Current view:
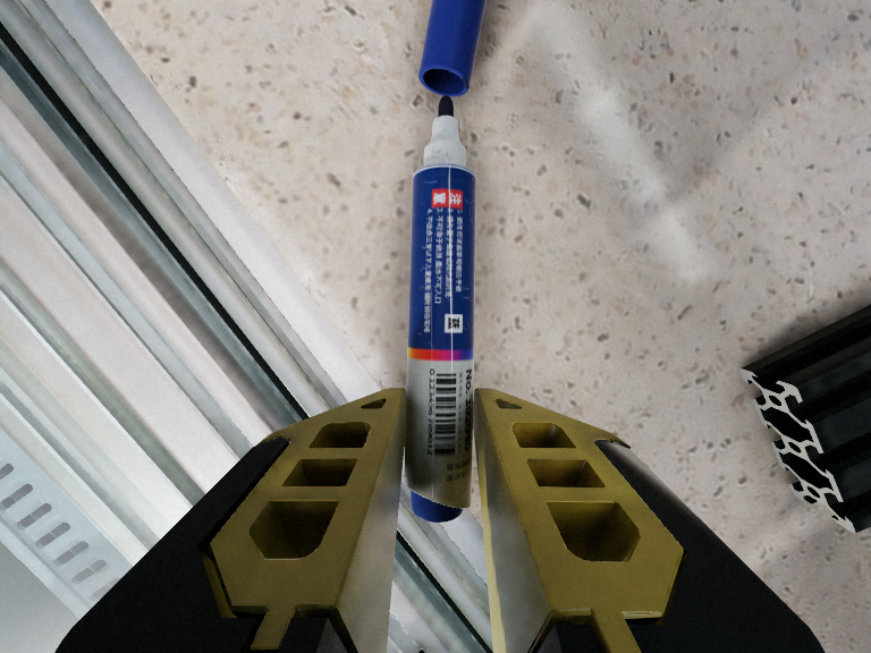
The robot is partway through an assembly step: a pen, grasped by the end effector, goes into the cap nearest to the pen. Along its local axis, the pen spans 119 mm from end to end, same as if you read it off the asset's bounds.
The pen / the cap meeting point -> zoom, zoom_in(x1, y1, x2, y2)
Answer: zoom_in(360, 0, 570, 210)
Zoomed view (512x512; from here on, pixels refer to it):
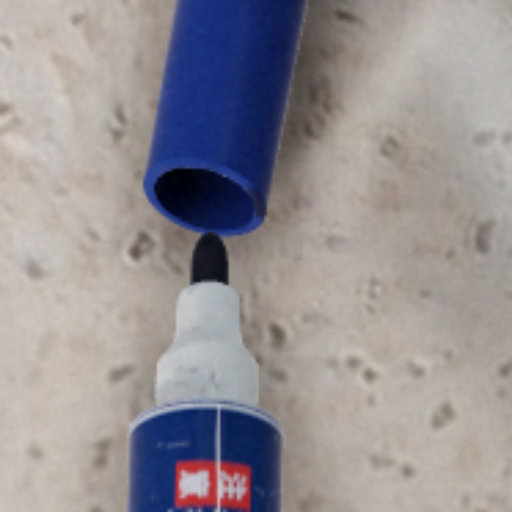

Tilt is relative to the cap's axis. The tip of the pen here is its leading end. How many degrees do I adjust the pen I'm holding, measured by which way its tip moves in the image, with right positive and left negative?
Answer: 9°

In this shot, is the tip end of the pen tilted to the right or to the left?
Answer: It's tilted to the left.

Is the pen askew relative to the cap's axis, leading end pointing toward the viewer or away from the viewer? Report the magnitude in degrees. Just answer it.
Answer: 10 degrees away

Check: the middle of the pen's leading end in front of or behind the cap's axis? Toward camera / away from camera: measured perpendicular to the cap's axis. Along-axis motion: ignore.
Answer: In front

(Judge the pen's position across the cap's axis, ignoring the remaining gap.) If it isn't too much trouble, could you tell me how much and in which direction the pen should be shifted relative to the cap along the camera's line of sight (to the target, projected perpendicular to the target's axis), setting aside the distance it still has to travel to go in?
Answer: 4.1 mm away from the camera

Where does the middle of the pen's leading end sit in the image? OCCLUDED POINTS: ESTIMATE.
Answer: [210, 234]

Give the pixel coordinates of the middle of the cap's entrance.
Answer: [204, 201]

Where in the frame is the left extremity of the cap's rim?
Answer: [154, 188]

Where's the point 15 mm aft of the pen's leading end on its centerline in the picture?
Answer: [207, 361]

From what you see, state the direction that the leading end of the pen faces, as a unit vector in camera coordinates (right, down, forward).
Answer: [0.02, -1.00, 0.00]

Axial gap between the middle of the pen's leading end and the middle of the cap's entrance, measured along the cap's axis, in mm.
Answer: 5.3 mm

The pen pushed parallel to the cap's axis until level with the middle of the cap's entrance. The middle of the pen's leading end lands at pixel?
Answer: [219, 185]

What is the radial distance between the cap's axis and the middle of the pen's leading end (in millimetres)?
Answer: 4.4
